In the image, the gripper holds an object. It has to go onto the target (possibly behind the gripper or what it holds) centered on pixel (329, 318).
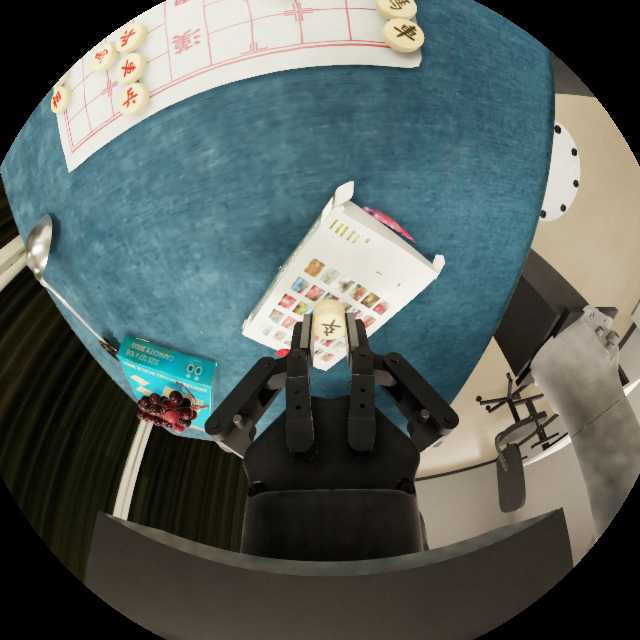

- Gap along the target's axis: 2 mm
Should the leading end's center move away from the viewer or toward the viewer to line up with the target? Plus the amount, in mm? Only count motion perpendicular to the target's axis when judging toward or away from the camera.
1 mm away
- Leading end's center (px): (329, 319)
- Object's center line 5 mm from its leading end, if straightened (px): (329, 324)
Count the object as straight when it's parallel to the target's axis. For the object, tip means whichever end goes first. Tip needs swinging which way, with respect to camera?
Toward the camera.
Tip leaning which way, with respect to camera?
Away from the camera.
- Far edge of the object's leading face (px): (329, 332)
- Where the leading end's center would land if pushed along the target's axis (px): (329, 318)
